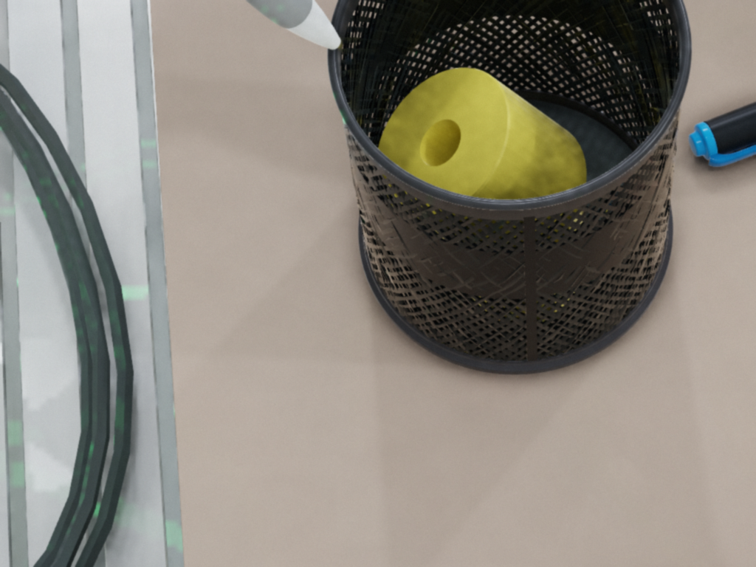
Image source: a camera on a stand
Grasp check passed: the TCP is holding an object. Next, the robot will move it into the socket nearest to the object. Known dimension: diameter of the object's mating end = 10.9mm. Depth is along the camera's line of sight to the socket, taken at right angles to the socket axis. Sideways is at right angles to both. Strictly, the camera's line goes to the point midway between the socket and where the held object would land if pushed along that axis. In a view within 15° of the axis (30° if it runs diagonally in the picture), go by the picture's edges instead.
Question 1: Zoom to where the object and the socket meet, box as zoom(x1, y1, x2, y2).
zoom(260, 0, 590, 330)
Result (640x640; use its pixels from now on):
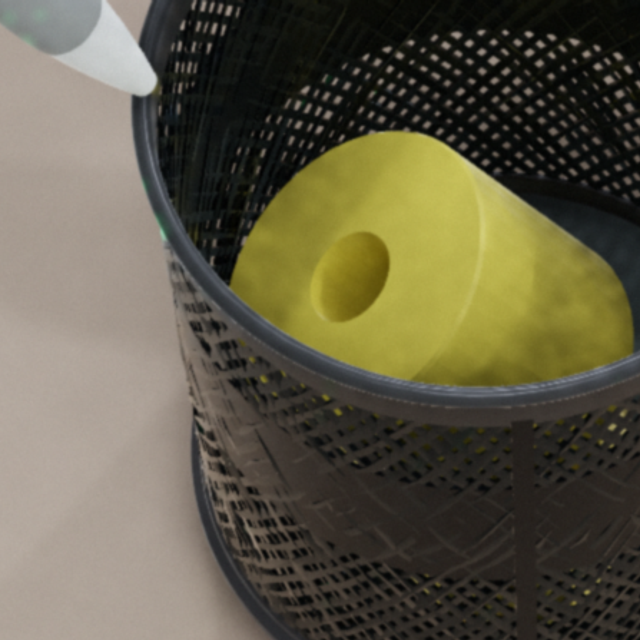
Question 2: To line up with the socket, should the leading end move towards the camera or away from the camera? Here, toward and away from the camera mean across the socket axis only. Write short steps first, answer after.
Leading end at (146, 84), socket at (349, 277)
Gap along the axis ≈ 41.1 mm
Pushed straight in, it lands at (355, 227)
Its miss has a component of 23.0 px away from the camera
Scale that way ≈ 5.61 px/mm
Offset = 23.0 / 5.61 = 4.1 mm
Final answer: Towards
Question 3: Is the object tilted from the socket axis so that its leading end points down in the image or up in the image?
Down
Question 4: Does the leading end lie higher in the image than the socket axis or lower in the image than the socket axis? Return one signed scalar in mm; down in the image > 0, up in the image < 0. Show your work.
Leading end at (146, 84), socket at (349, 277)
Gap along the axis ≈ 41.1 mm
Pushed straight in, it lands at (355, 227)
Its miss has a component of 44.2 px up in the image
Scale that way ≈ 8.11 px/mm
Offset = 44.2 / 8.11 = 5.5 mm
Final answer: -5.5
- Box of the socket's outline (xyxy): [310, 232, 389, 322]
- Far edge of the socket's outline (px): (321, 257)
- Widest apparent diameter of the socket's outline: 99 px
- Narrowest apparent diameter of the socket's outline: 69 px
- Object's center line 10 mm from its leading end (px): (97, 43)
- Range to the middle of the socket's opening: 55.3 cm
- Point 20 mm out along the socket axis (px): (250, 210)
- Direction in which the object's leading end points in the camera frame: [0.55, 0.40, 0.73]
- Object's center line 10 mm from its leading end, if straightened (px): (91, 47)
